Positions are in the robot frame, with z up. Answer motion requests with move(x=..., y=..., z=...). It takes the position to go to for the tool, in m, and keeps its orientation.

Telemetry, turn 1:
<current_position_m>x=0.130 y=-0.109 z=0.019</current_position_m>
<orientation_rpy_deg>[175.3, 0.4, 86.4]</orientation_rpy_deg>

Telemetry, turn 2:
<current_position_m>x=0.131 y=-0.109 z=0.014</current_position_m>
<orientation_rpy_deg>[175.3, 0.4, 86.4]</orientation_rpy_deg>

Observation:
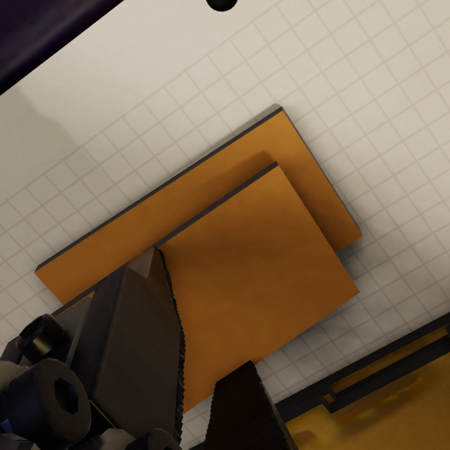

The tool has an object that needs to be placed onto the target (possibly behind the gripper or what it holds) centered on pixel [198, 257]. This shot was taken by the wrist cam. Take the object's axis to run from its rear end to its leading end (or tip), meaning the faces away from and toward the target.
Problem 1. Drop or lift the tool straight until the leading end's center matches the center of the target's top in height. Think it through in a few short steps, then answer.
Now at x=0.131 y=-0.109 z=0.014
Move by x=0.000 y=0.000 z=-0.007
x: 0.131 + 0.000 = 0.131
y: -0.109 + 0.000 = -0.109
z: 0.014 - 0.007 = 0.007
Final answer: move(x=0.131, y=-0.109, z=0.007)
